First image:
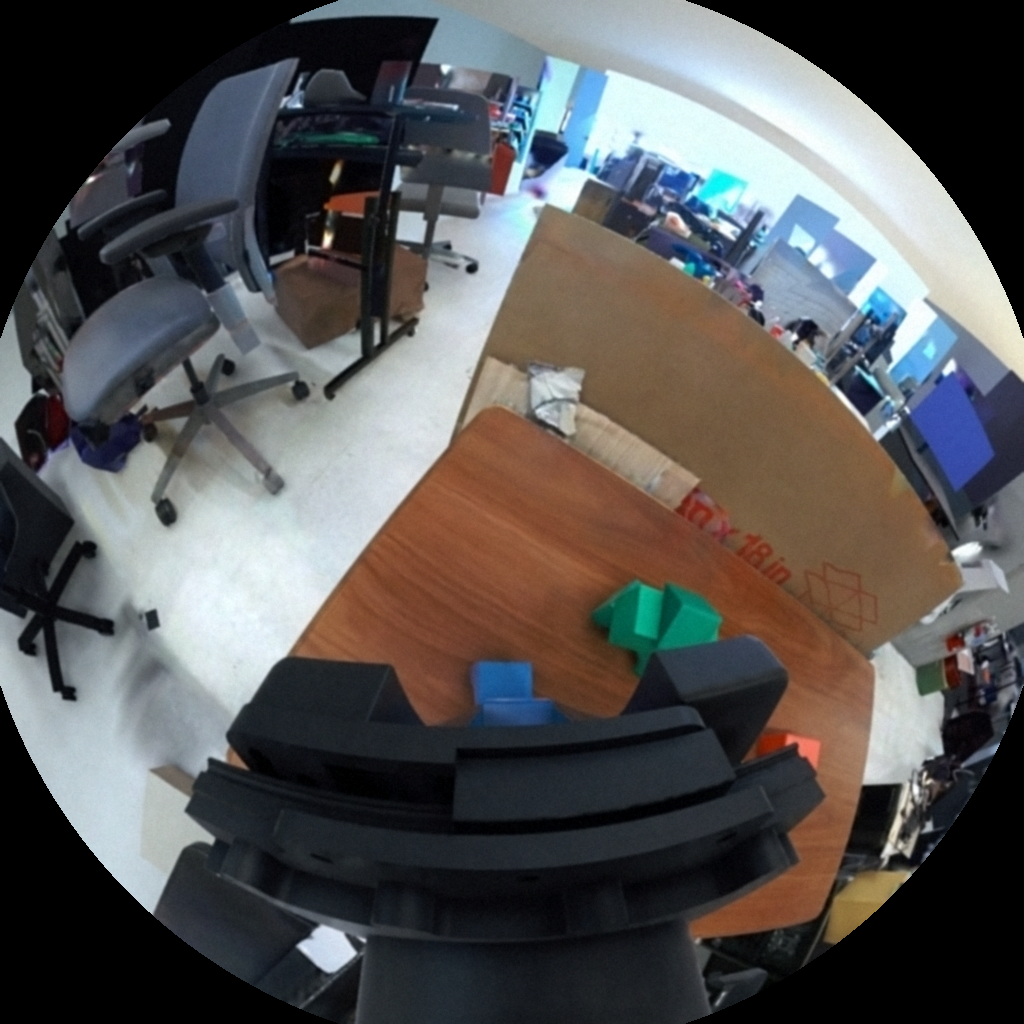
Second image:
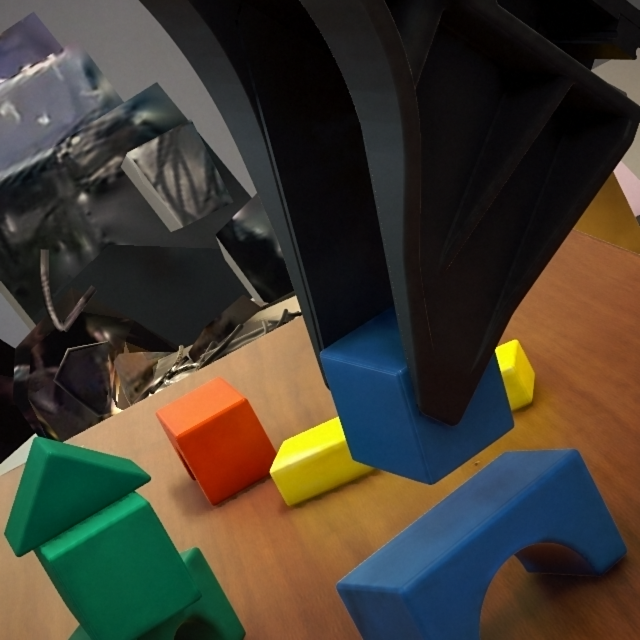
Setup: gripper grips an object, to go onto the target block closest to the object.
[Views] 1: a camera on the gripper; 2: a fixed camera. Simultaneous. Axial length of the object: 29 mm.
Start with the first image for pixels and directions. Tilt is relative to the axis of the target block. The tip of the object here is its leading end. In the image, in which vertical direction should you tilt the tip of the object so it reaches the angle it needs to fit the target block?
Down

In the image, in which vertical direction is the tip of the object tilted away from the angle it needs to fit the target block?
Up

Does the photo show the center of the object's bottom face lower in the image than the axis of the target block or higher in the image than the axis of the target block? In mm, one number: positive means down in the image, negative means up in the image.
+4

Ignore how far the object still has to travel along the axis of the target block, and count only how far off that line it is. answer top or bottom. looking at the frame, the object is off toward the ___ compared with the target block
bottom

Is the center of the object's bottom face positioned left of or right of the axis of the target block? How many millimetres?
right, 1 mm

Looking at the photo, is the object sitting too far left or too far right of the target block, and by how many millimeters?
Too far right, 1 mm

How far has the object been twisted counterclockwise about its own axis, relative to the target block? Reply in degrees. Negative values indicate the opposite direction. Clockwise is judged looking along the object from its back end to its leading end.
0

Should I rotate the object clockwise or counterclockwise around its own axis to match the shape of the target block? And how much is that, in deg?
0°
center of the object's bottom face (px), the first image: [517, 727]
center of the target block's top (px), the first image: [506, 718]
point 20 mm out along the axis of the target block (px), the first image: [517, 720]
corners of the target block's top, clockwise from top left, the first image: [478, 660], [532, 661], [534, 771], [478, 774]
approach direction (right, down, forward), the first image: [-0.26, 0.47, 0.85]
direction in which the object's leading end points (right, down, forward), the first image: [0.00, 0.45, 0.90]
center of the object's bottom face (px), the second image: [433, 444]
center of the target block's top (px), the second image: [456, 514]
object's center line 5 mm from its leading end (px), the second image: [428, 426]
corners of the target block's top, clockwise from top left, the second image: [331, 584], [504, 449], [579, 445], [401, 589]
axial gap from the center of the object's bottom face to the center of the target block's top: 17 mm
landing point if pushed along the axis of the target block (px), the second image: [465, 505]
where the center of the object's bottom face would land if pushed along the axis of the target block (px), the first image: [508, 725]

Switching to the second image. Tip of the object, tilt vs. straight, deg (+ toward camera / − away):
-12°

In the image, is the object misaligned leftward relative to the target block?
No
